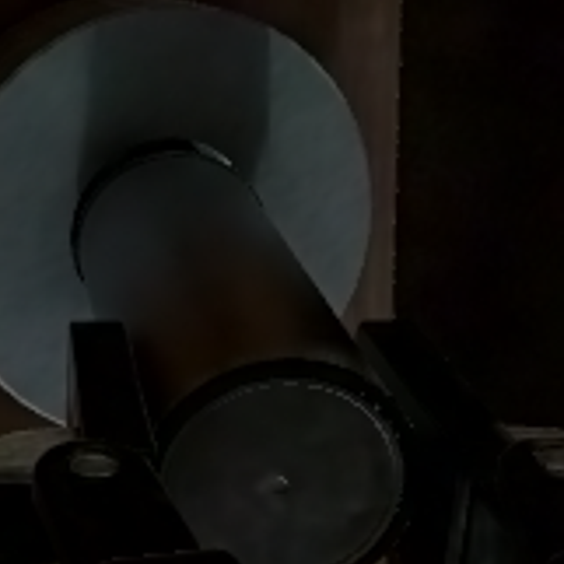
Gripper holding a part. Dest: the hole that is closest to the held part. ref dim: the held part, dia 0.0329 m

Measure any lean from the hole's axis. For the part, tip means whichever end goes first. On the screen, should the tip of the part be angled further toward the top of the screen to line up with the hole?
No

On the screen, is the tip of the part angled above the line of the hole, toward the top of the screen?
Yes

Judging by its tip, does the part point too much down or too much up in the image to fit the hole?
up

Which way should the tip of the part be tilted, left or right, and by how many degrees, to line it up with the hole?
Left, 10.0 degrees

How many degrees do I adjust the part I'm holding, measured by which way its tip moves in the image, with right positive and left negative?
-10.0°
